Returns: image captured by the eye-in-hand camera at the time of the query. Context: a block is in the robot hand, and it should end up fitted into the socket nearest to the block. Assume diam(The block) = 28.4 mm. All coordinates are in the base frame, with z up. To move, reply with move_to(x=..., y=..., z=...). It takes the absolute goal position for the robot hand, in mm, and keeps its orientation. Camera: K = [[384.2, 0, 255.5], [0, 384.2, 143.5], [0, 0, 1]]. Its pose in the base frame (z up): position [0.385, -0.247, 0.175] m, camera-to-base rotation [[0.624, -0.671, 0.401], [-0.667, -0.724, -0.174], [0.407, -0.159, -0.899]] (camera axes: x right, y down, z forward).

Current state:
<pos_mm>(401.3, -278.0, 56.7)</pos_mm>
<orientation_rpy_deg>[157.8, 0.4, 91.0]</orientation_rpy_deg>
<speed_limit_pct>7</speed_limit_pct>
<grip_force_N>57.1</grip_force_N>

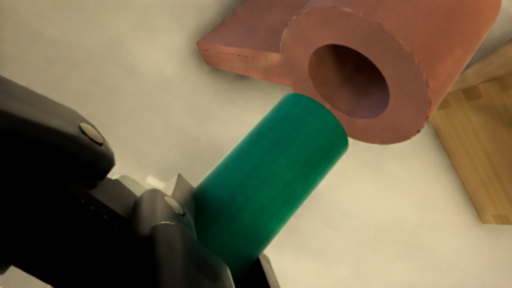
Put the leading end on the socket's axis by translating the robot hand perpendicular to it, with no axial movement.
move_to(x=401.3, y=-275.9, z=61.4)
